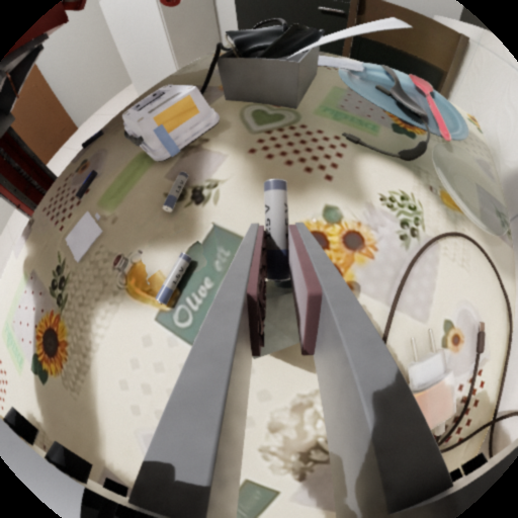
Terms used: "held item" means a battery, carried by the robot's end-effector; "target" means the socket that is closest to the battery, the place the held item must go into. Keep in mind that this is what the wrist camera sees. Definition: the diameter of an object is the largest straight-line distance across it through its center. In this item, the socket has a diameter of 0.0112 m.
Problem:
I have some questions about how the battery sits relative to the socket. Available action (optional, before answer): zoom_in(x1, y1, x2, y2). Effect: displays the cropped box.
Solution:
zoom_in(230, 220, 340, 330)
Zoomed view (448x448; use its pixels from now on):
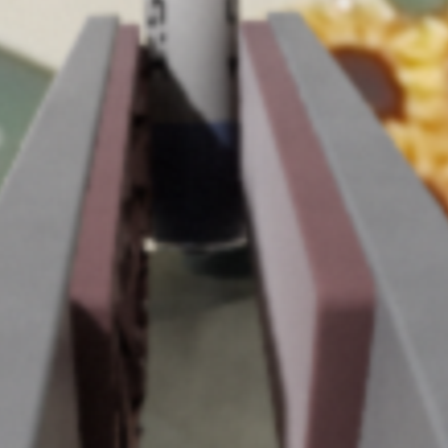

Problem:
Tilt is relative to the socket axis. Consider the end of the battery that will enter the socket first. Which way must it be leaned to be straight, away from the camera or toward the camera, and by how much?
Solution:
Away from the camera, 8°

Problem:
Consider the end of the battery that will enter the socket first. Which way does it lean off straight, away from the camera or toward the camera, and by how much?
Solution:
Toward the camera, 8°
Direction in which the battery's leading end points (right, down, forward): [0.03, 1.00, 0.05]
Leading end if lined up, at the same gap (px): (232, 251)
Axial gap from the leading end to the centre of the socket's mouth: 1 mm
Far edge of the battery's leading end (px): (200, 247)
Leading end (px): (199, 255)
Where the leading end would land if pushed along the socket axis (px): (199, 266)
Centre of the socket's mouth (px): (232, 262)
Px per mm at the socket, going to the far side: 2.8

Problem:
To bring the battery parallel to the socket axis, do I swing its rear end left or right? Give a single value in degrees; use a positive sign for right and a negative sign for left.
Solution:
1
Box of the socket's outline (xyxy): [180, 247, 283, 278]
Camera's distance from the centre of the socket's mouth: 9.9 cm
